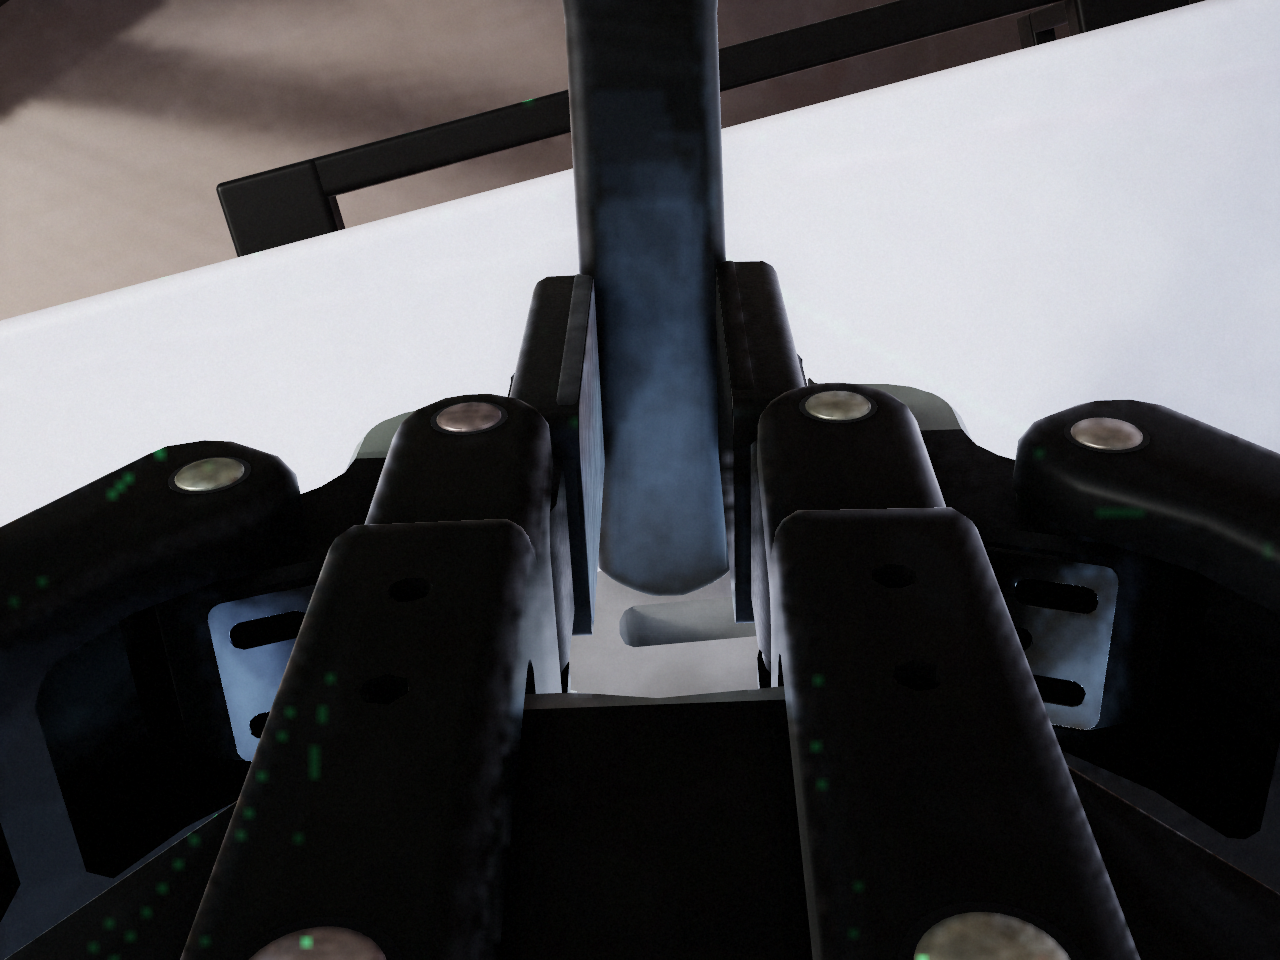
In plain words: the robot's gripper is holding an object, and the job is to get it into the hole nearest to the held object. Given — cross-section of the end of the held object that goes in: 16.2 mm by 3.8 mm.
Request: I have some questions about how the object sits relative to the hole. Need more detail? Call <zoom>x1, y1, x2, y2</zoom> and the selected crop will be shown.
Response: <zoom>220, 110, 960, 850</zoom>
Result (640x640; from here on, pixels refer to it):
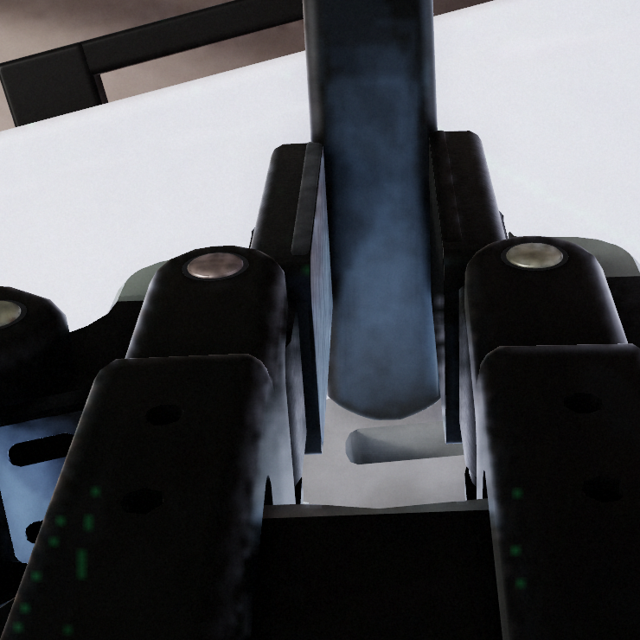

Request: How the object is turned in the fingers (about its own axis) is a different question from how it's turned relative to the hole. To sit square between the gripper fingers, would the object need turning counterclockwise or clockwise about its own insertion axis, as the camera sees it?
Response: Counterclockwise

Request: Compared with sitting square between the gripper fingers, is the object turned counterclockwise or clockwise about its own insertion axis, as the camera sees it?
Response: Clockwise

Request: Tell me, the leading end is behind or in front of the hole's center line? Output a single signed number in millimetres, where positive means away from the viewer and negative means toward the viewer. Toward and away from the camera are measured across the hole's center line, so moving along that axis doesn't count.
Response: +0.5

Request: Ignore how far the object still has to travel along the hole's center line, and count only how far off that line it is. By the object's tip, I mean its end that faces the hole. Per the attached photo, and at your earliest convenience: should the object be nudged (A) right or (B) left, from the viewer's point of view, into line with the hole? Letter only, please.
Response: A

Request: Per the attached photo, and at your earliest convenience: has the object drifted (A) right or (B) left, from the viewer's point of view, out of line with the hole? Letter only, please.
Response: B

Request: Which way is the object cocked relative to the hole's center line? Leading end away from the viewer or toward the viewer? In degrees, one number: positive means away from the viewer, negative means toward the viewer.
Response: +1

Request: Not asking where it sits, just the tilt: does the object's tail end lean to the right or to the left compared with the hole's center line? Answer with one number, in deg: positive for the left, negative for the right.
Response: -3

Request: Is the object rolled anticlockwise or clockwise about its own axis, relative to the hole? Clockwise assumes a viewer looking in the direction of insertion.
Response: Clockwise

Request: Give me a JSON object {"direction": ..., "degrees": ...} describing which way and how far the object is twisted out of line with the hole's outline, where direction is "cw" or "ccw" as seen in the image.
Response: {"direction": "cw", "degrees": 3}

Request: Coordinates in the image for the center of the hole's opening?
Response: (422, 440)

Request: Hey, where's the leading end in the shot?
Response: (387, 417)

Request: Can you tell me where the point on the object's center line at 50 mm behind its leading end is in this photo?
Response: (371, 56)

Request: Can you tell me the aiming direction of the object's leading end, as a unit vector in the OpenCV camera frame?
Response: [0.05, 0.87, 0.48]

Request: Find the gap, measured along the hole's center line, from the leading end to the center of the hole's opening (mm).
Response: 4.0 mm

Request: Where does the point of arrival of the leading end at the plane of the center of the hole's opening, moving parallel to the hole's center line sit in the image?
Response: (389, 441)

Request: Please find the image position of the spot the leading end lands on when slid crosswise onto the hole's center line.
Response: (420, 416)

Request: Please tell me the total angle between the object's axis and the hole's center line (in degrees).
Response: 3°
